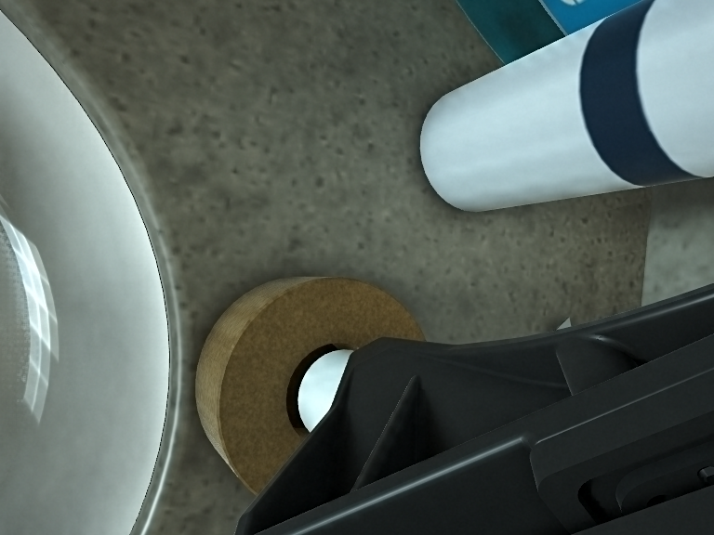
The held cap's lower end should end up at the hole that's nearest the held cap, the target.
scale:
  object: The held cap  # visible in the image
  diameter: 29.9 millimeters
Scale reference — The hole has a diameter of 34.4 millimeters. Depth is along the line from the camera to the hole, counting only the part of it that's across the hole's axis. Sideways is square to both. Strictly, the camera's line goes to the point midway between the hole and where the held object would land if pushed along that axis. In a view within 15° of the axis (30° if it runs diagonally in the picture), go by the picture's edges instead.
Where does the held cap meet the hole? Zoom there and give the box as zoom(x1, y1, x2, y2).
zoom(250, 310, 430, 490)
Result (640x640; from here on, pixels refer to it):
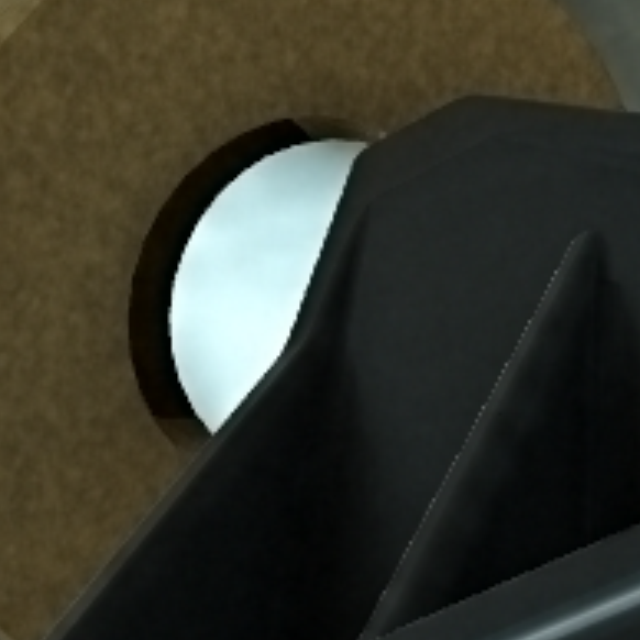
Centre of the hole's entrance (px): (306, 303)
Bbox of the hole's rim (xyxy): [128, 117, 469, 493]
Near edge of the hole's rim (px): (148, 230)
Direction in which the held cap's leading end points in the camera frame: [-0.51, -0.02, 0.86]
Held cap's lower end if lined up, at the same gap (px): (313, 307)
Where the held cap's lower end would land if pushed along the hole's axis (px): (303, 295)

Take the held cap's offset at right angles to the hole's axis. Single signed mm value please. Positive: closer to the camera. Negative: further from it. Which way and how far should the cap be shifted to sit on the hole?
-1

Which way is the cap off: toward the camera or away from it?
Toward the camera, 1 mm.

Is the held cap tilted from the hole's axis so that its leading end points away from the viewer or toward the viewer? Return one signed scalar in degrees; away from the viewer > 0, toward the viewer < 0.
-4
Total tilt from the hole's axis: 4°
